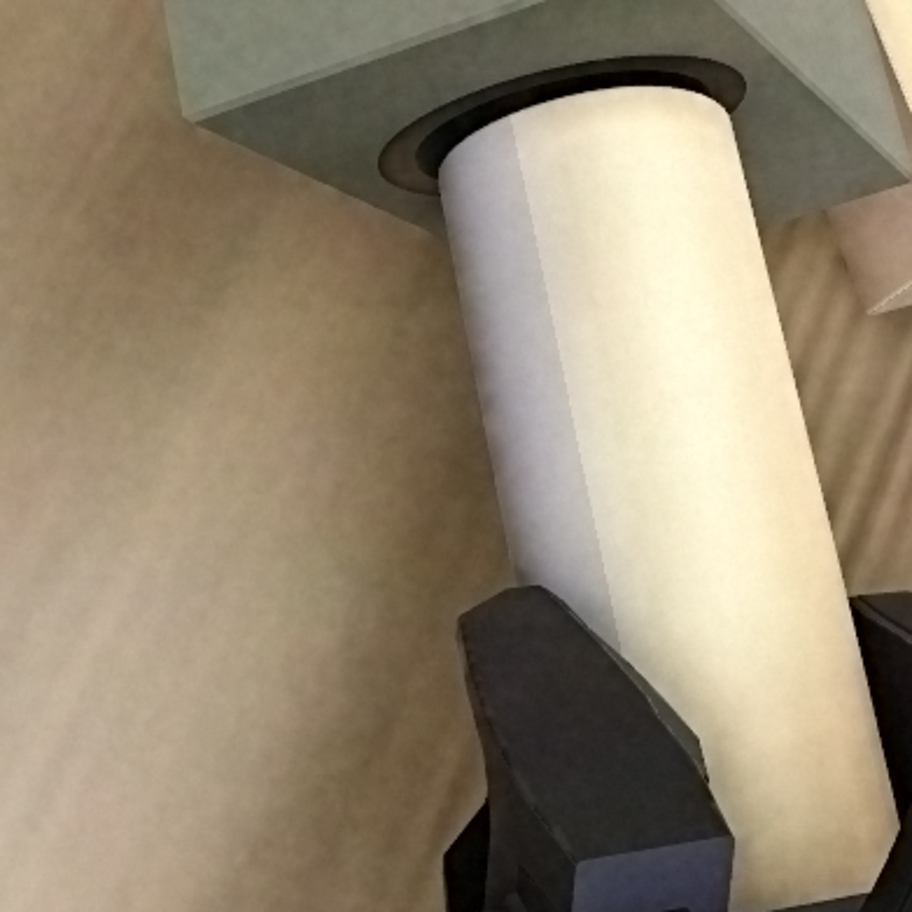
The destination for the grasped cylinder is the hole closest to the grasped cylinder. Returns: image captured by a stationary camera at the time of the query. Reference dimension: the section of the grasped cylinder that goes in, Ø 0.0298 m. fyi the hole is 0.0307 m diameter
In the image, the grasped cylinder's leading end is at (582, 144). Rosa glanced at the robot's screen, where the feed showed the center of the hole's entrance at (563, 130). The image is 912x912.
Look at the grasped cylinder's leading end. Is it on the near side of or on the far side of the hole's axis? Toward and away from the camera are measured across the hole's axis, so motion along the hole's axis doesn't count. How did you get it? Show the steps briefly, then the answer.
Leading end at (582, 144), hole at (563, 130)
Gap along the axis ≈ 2.8 mm
Pushed straight in, it lands at (576, 118)
Its miss has a component of 8.7 px to the near side
Scale that way ≈ 3.07 px/mm
Offset = 8.7 / 3.07 = 2.8 mm
=> near side

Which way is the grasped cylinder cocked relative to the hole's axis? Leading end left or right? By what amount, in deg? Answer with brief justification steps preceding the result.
Leading end at (582, 144)
50 mm back along its center line: (689, 646)
If it were straight, that would be at (699, 648)
The difference has a component of 8.8 px left
At about 10.88 px/mm, that's 8.8 / 10.88 = 0.8 mm
Its tail end leans asin(0.8 / 50) = 1° that way, so its leading end points right
=> right, 1°

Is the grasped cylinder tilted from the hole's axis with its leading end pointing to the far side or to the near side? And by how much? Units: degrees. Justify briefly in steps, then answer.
If it were straight, the grasped cylinder would be seen about 73° from end-on
It's seen about 70° from end-on
Its tail end leans 73 - 70 = 3° to the near side, so its leading end points to the far side
=> far side, 3°

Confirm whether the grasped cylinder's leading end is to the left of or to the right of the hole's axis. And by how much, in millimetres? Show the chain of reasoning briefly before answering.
Leading end at (582, 144), hole at (563, 130)
Gap along the axis ≈ 2.8 mm
Pushed straight in, it lands at (576, 118)
Its miss has a component of 15.9 px right
Scale that way ≈ 9.95 px/mm
Offset = 15.9 / 9.95 = 1.6 mm
=> right, 1.6 mm

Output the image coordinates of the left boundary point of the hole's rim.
(414, 164)

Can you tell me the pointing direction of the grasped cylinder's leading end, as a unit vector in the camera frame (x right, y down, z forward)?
[-0.19, -0.90, 0.39]
